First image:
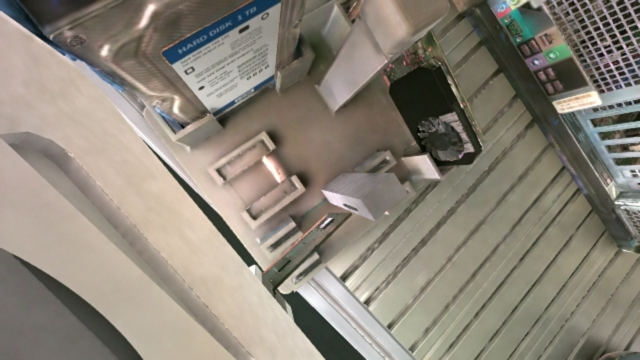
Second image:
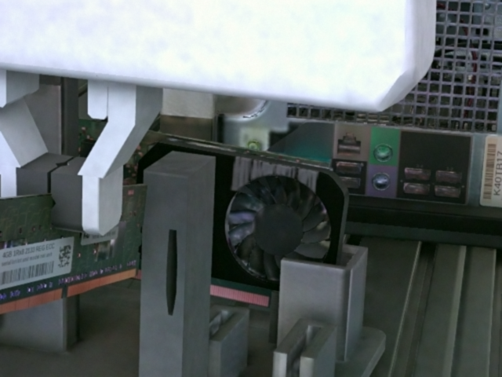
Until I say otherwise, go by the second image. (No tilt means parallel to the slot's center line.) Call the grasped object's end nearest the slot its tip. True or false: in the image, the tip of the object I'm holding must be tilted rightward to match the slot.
True
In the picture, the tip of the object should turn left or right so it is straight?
right
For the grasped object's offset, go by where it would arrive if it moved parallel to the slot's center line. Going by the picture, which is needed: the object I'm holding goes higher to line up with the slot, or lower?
lower
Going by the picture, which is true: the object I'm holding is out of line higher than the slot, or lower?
higher
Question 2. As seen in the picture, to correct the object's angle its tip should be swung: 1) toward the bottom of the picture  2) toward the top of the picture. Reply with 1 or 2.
2
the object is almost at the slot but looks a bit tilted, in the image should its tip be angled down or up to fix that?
its tip should be angled up.
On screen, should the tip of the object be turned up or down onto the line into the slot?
up
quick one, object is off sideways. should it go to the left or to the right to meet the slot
to the right
